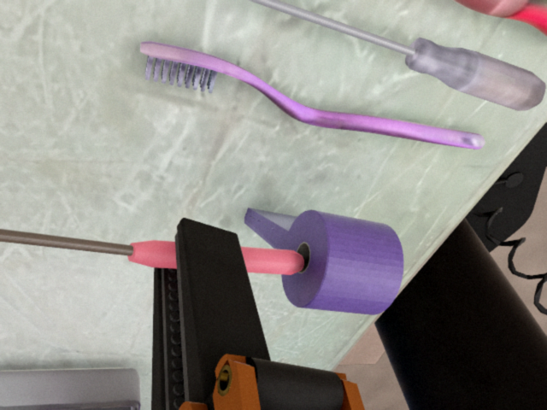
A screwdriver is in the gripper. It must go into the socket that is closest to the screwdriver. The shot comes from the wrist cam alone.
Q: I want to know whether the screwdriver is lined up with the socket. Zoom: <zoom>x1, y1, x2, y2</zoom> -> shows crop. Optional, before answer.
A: <zoom>210, 200, 340, 330</zoom>
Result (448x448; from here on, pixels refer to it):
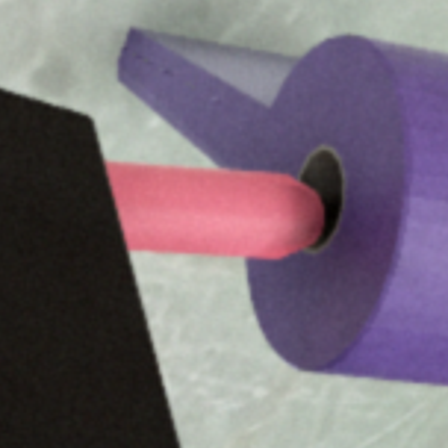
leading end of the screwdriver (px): (304, 217)
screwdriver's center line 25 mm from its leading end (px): (138, 203)
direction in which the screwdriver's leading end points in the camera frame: [0.75, 0.14, 0.64]
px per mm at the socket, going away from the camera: 3.9
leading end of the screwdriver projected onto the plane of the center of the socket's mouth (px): (325, 220)

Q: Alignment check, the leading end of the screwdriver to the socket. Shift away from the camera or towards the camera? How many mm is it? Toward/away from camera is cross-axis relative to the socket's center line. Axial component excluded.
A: away, 2.6 mm

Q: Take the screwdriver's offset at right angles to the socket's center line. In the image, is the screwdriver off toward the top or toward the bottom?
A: Bottom

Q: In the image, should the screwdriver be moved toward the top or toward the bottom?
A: Top

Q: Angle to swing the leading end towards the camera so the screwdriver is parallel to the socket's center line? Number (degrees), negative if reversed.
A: 16

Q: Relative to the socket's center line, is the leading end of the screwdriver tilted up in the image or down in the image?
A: up
